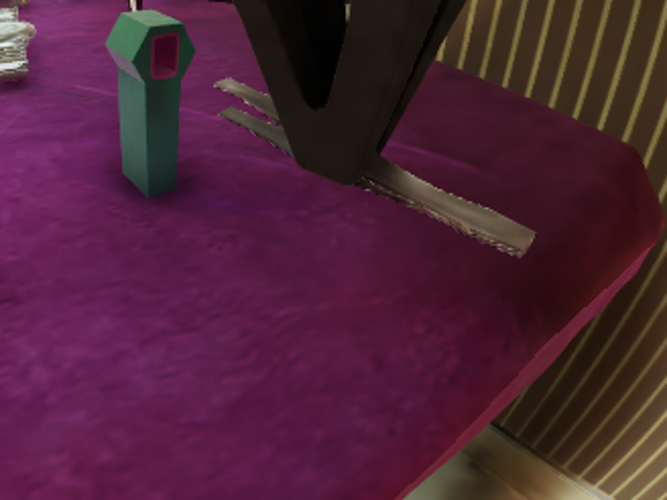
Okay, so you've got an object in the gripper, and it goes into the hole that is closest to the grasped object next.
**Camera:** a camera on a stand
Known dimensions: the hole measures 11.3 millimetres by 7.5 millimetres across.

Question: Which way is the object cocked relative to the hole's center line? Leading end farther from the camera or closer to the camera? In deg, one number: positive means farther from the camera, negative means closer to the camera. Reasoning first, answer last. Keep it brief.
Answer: Leading end at [221, 96]
50 mm back along its center line: [383, 176]
If it were straight, that would be at [376, 185]
The difference has a component of 1.8 px farther from the camera
At about 2.35 px/mm, that's 1.8 / 2.35 = 0.8 mm
Its back end leans asin(0.8 / 50) = 1° that way, so its leading end points closer to the camera
So: -1
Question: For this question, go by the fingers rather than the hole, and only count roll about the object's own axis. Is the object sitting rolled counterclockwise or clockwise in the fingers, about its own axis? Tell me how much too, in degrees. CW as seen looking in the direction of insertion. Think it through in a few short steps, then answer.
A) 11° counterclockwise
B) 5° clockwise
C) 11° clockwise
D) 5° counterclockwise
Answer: Across its leading end, its midline runs from [220, 80] to [223, 111]
Square in the fingers, that would run from [222, 79] to [220, 112]
So it's rolled about 11° counterclockwise
So: A
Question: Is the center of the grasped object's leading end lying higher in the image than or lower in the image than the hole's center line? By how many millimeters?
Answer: lower, 1.8 mm
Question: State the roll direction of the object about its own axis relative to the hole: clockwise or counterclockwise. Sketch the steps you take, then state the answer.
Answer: Across its leading end, its midline runs from [220, 80] to [223, 111]
Matched to the hole, that would run from [222, 79] to [220, 112]
So it's rolled about 11° counterclockwise
So: counterclockwise
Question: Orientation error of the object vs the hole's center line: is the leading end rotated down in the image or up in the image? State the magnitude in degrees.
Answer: down, 3°
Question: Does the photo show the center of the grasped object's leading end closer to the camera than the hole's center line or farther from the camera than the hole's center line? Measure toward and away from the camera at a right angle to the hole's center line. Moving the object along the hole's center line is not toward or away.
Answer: farther
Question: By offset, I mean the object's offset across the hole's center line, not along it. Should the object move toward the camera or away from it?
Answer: toward
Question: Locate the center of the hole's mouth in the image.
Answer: [165, 56]
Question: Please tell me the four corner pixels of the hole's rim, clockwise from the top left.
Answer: [154, 38], [177, 35], [175, 72], [153, 76]
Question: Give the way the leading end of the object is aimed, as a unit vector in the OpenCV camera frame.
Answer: [-0.70, -0.36, 0.61]
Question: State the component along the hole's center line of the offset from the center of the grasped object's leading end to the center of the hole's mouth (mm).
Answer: 26.0 mm
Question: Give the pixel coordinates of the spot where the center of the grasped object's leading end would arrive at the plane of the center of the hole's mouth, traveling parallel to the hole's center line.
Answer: [169, 65]
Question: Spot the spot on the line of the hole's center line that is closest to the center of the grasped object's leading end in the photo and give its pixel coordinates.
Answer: [217, 85]
